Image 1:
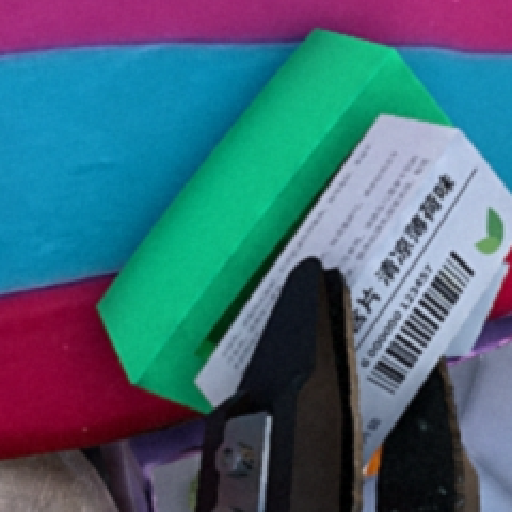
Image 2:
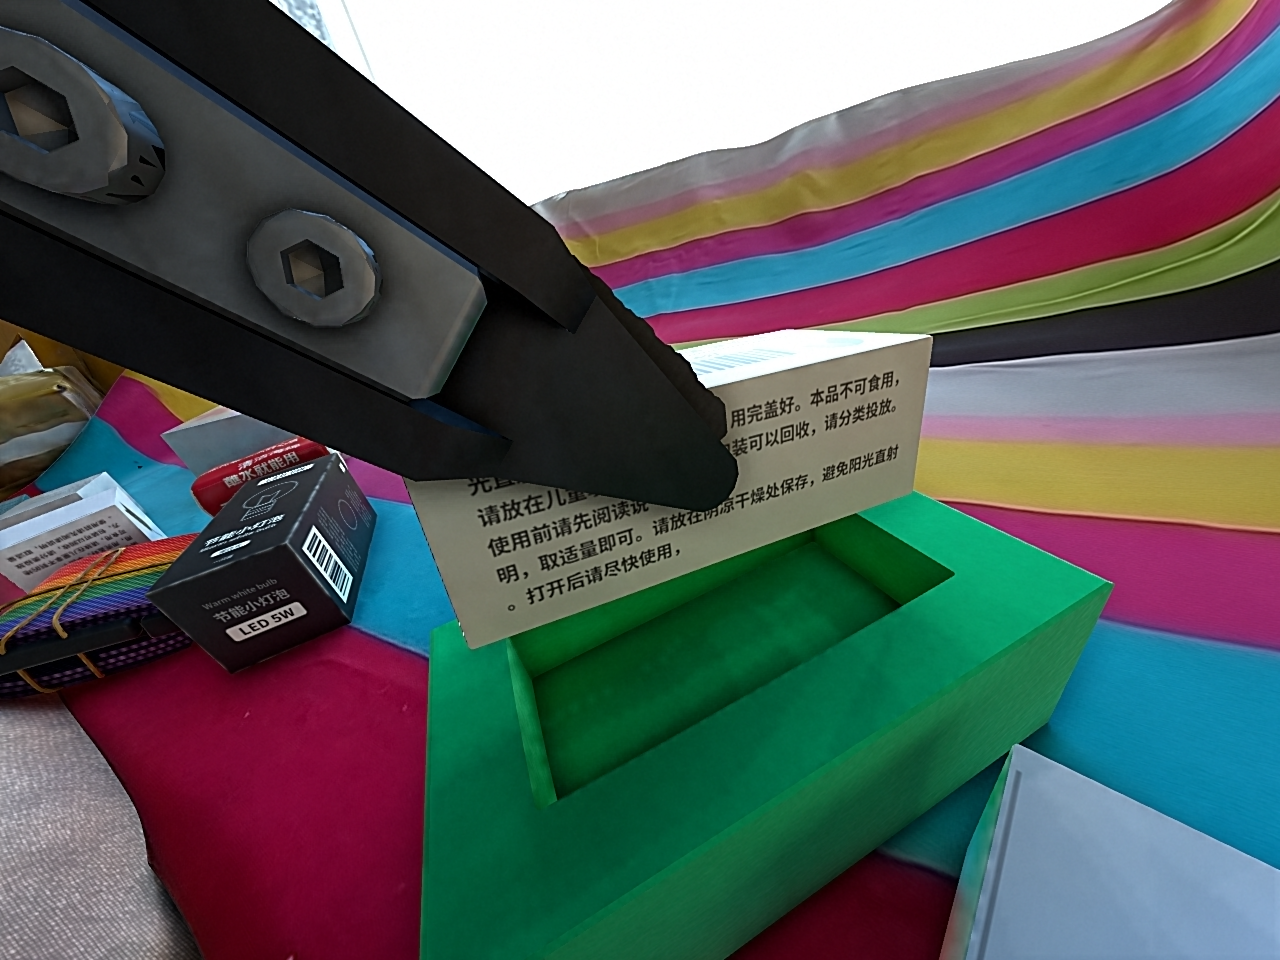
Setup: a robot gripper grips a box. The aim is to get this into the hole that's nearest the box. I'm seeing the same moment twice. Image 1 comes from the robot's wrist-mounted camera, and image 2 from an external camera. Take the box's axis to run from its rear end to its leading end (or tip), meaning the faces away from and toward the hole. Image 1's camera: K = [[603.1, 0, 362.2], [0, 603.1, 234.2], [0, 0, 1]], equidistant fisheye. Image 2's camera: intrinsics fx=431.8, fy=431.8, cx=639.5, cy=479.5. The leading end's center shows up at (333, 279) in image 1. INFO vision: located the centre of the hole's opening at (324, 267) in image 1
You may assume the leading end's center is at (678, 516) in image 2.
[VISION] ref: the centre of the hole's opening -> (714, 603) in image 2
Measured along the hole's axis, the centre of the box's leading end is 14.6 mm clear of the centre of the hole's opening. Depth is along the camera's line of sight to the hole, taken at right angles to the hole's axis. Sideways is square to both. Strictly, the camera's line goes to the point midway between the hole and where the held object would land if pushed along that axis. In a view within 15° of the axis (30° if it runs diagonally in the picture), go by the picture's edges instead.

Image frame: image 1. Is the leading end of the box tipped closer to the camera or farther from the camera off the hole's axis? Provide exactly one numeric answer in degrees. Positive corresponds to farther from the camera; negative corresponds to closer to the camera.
5
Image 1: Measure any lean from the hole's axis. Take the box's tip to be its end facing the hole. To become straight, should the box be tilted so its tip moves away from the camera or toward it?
It should be tilted so its tip moves toward the camera.
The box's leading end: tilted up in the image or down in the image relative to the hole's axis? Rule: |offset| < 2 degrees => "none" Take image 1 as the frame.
down
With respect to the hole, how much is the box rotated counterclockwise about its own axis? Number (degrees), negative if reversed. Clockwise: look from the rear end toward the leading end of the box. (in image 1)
-1
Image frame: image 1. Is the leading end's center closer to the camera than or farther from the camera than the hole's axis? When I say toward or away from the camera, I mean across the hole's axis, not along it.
closer
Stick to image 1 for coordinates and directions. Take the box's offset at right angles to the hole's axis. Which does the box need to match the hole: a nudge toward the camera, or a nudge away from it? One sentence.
It needs a nudge away from the camera.
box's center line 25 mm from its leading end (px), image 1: (400, 319)
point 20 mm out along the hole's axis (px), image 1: (367, 304)
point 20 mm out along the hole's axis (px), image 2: (699, 515)
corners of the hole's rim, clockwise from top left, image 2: (502, 628), (812, 487), (958, 573), (534, 815)
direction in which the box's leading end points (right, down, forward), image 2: [0.14, 0.91, 0.40]
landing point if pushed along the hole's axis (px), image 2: (690, 575)
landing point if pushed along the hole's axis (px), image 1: (302, 253)
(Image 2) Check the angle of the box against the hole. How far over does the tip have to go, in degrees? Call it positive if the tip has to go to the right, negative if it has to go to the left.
+4°
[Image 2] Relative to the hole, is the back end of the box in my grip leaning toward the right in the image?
Yes
